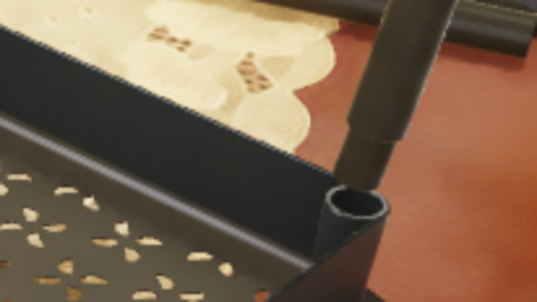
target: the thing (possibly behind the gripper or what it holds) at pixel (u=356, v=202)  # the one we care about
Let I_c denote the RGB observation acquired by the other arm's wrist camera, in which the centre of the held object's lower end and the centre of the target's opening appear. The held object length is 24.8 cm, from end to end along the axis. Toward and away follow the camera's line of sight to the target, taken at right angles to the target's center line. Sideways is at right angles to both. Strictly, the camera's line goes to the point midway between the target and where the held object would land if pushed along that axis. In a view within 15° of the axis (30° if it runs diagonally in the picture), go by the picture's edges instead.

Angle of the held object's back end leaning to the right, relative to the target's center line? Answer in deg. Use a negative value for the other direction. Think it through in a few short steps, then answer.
Bottom at (356, 179)
50 mm back along its center line: (415, 21)
If it were straight, that would be at (394, 22)
The difference has a component of 19.5 px to the right
At about 3.9 px/mm, that's 19.5 / 3.9 = 5.0 mm
Its back end leans asin(5.0 / 50) = 6° that way, so its bottom points to the left
=> 6

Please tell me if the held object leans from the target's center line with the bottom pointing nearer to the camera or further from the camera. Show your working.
If it were straight, the held object would be seen about 59° from end-on
It's seen about 63° from end-on
Its back end leans 63 - 59 = 4° further from the camera, so its bottom points nearer to the camera
=> Nearer
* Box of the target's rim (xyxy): [331, 188, 381, 215]
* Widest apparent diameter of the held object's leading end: 50 px
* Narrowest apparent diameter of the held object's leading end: 22 px
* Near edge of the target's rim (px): (353, 214)
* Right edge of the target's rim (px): (382, 207)
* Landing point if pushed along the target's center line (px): (349, 204)
